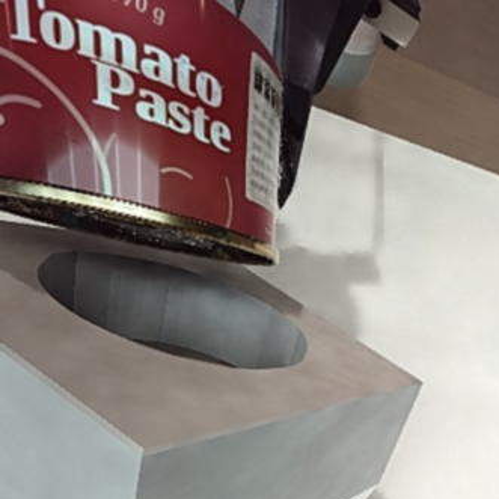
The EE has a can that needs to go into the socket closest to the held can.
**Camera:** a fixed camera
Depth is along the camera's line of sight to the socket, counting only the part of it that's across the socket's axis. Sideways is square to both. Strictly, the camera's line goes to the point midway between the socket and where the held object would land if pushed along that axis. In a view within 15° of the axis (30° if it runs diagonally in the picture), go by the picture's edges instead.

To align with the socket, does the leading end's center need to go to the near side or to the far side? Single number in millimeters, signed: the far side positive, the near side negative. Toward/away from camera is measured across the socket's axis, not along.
+3.5
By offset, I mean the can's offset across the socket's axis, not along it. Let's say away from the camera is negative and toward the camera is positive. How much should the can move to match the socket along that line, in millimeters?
-3.5 mm
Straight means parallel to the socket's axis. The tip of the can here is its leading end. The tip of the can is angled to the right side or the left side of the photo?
It is angled to the right side.
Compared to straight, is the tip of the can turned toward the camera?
Yes
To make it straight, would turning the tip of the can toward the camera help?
No
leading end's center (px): (141, 236)
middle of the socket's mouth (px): (190, 308)
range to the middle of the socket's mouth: 14.6 cm
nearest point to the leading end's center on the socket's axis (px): (200, 252)
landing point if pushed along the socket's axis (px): (134, 298)
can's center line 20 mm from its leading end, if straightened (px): (154, 134)
